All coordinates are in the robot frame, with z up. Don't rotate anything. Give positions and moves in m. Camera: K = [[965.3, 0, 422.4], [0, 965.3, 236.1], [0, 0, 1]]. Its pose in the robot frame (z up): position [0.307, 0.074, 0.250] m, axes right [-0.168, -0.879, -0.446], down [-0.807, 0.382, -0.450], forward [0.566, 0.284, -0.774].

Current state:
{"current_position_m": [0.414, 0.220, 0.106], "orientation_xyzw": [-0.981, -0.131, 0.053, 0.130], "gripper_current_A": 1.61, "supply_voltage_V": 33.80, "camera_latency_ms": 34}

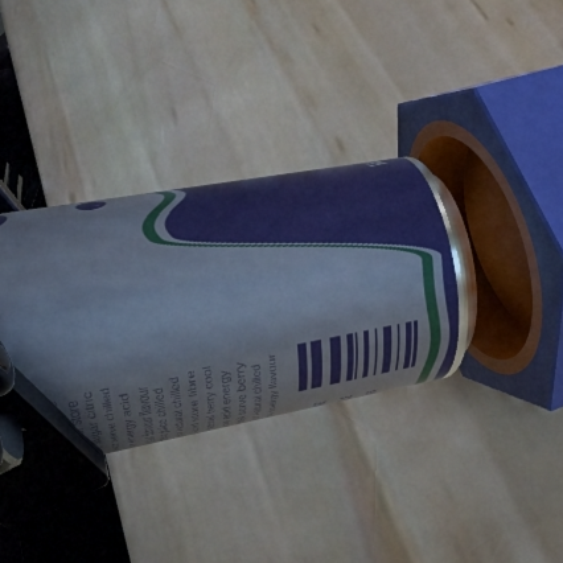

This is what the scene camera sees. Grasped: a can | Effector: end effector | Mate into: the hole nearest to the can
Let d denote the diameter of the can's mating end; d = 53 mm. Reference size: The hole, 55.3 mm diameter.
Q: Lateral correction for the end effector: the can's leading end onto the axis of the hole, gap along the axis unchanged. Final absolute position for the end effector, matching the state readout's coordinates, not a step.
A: [0.414, 0.218, 0.109]
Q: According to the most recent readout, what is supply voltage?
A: 33.80 V
